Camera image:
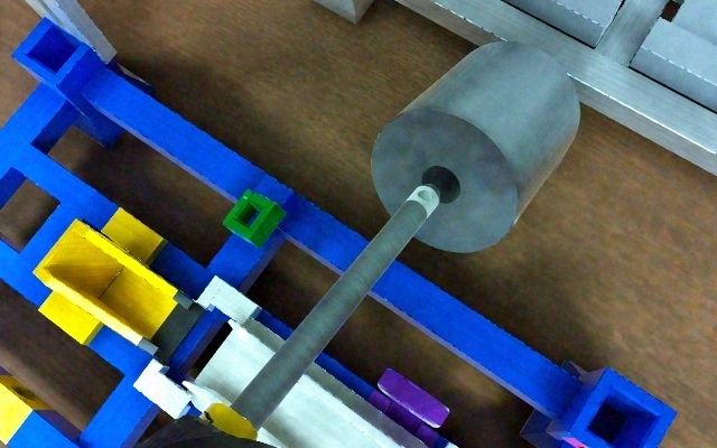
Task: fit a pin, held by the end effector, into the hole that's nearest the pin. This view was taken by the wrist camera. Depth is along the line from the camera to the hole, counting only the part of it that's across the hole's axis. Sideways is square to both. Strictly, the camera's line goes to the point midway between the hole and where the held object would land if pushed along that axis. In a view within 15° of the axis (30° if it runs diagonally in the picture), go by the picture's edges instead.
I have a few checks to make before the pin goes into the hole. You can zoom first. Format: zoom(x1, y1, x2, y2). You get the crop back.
zoom(370, 130, 500, 260)
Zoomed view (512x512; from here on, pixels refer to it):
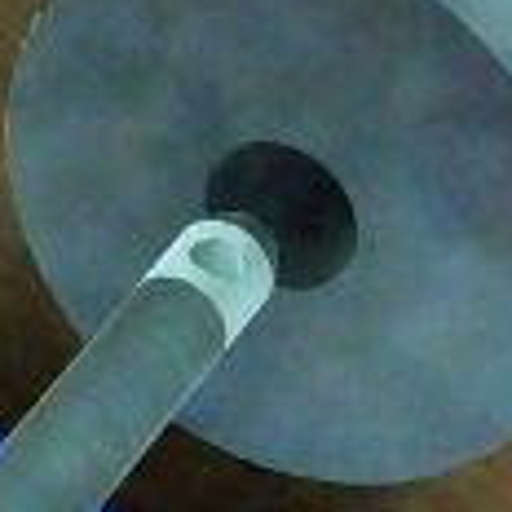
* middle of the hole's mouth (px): (280, 216)
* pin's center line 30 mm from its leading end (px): (34, 496)
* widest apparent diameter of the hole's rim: 167 px
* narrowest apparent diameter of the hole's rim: 130 px
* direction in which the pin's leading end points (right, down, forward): [0.49, -0.54, 0.68]
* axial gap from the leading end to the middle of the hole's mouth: 4 mm
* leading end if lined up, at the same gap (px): (253, 245)
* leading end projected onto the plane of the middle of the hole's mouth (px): (272, 210)

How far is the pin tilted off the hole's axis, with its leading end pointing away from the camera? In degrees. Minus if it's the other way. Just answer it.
-1

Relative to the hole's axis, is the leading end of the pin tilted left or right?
left

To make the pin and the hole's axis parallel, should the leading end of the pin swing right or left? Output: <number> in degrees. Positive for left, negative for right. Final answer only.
-2

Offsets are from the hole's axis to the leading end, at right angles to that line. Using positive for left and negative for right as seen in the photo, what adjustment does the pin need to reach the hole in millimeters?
-1 mm
